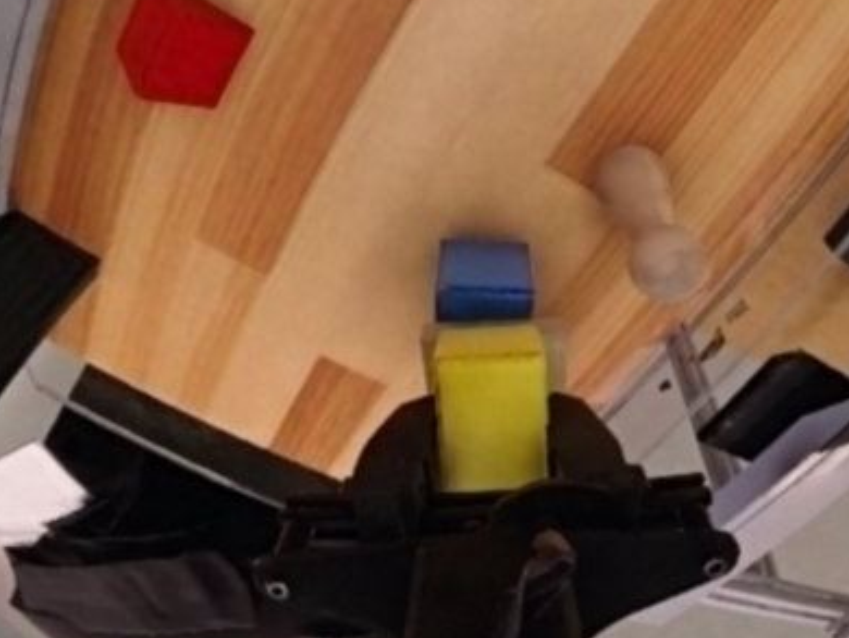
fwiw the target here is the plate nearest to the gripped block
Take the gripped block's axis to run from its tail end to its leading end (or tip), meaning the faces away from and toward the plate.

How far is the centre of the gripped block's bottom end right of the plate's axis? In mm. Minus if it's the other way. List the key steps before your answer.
Leading end at (495, 424), plate at (496, 394)
Gap along the axis ≈ 12.5 mm
Pushed straight on, it lands at (494, 395)
Its miss has a component of 2.4 px left
Scale that way ≈ 3.22 px/mm
Offset = 2.4 / 3.22 = 0.7 mm
So: -0.7
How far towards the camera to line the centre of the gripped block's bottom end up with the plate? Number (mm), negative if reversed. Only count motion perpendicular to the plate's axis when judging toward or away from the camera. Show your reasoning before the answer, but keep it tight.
Leading end at (495, 424), plate at (496, 394)
Gap along the axis ≈ 12.5 mm
Pushed straight on, it lands at (494, 395)
Its miss has a component of 0.7 px away from the camera
Scale that way ≈ 2.33 px/mm
Offset = 0.7 / 2.33 = 0.3 mm
So: 0.3
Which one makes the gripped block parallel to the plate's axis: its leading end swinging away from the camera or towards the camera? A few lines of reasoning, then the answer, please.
Leading end at (495, 424)
20 mm back along its center line: (495, 452)
If it were straight, that would be at (496, 475)
The difference has a component of 18.6 px towards the camera
At about 2.37 px/mm, that's 18.6 / 2.37 = 7.8 mm
Its tail end leans asin(7.8 / 20) = 23° that way, so its leading end points away from the camera
So: Towards
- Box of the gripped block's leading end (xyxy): [439, 323, 545, 513]
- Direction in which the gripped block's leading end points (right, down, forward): [-0.02, -0.13, 0.99]
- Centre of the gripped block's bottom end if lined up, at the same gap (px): (497, 423)
